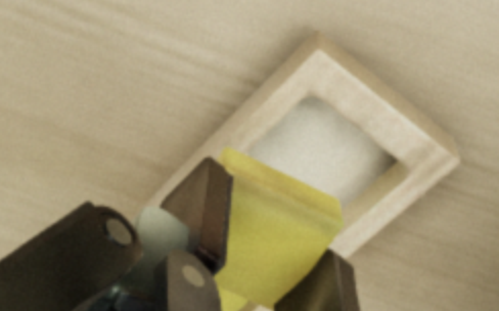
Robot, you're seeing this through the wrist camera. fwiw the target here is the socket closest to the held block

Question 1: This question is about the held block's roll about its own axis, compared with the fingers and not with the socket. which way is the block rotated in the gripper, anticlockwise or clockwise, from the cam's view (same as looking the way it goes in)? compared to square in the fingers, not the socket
anticlockwise
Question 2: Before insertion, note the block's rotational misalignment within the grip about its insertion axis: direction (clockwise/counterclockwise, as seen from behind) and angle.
Counterclockwise, 13°
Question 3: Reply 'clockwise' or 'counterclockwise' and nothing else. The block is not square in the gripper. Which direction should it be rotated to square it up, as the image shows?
clockwise
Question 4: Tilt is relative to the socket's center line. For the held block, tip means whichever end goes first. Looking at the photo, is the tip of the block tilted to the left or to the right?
To the left.
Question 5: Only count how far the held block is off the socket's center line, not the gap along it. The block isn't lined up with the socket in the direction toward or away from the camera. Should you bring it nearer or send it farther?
Farther
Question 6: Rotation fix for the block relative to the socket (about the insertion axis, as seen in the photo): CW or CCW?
CW
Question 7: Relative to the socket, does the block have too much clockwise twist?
No.
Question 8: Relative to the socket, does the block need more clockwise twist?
Yes.
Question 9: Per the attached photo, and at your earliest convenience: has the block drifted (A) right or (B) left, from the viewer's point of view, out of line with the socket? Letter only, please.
B
